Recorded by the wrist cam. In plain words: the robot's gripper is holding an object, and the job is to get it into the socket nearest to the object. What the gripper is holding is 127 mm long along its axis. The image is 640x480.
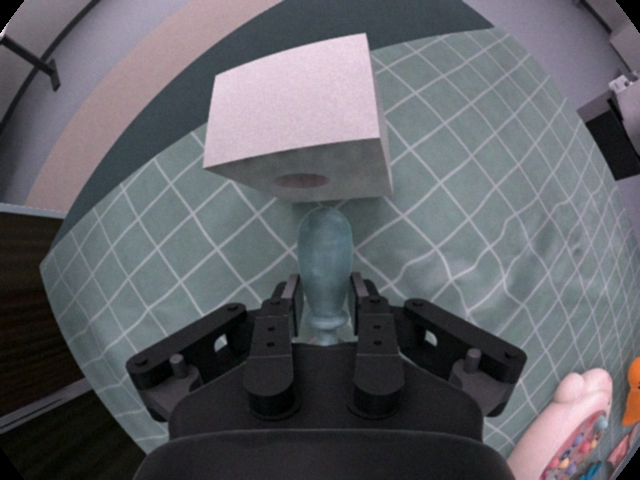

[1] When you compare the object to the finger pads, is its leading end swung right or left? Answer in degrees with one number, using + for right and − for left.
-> 0
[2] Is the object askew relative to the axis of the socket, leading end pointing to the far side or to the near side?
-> near side
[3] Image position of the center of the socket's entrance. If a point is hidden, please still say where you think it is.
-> [301, 181]
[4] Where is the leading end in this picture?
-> [323, 206]
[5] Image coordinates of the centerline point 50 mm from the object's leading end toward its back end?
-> [325, 293]
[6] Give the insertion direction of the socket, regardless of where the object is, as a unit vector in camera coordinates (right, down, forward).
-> [-0.02, -1.00, 0.05]
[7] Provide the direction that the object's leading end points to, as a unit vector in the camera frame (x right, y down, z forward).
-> [-0.03, -1.00, -0.06]
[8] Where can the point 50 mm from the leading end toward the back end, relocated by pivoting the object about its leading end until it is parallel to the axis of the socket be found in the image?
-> [325, 295]
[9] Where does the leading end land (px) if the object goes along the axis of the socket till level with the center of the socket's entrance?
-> [323, 181]
